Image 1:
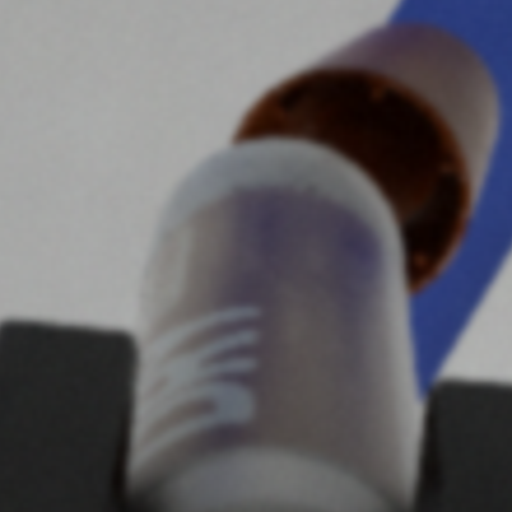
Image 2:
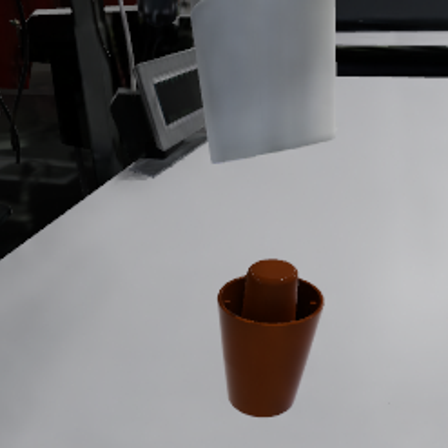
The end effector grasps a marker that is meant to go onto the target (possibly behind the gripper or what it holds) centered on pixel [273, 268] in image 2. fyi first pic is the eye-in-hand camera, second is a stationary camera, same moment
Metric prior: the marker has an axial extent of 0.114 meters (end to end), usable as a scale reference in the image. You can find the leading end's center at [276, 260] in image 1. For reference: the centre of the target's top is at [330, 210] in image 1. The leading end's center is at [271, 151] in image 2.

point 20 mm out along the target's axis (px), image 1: [261, 295]
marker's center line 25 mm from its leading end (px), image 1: [273, 345]
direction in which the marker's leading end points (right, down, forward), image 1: [-0.03, -0.14, 0.99]
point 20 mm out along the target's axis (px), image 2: [286, 128]
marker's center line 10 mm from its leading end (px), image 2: [265, 62]
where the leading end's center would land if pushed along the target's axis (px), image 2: [263, 268]
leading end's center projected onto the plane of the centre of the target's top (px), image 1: [334, 189]
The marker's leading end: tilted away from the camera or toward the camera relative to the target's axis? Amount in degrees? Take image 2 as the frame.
11 deg toward
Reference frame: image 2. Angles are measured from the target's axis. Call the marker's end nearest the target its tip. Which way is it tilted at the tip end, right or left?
right
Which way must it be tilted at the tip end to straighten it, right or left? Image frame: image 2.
left
